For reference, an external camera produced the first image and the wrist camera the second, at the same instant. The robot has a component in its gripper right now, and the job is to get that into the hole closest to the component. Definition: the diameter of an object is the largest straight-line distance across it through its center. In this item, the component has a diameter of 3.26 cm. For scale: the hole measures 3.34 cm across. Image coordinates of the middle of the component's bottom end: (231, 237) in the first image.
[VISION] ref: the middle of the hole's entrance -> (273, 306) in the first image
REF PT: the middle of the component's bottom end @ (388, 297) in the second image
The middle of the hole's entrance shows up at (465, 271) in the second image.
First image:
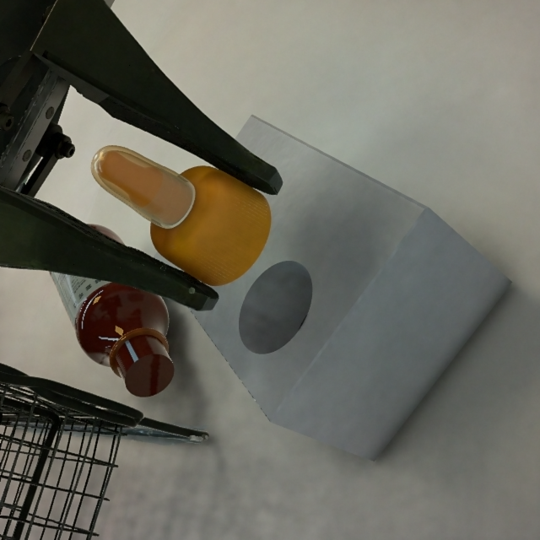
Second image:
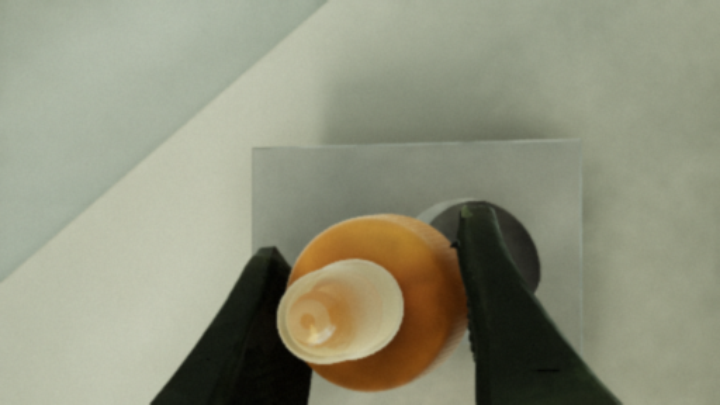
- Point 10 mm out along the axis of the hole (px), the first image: (252, 294)
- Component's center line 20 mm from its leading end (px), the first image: (184, 208)
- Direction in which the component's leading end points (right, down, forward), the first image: [0.64, 0.38, 0.67]
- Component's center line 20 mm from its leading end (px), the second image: (361, 300)
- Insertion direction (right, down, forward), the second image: [0.26, 0.01, 0.97]
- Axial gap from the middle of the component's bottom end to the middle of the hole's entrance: 2.72 cm
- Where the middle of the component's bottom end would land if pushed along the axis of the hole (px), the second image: (414, 284)
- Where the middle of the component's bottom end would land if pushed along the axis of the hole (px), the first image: (290, 273)

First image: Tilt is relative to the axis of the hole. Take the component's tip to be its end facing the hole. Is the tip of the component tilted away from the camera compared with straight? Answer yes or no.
yes
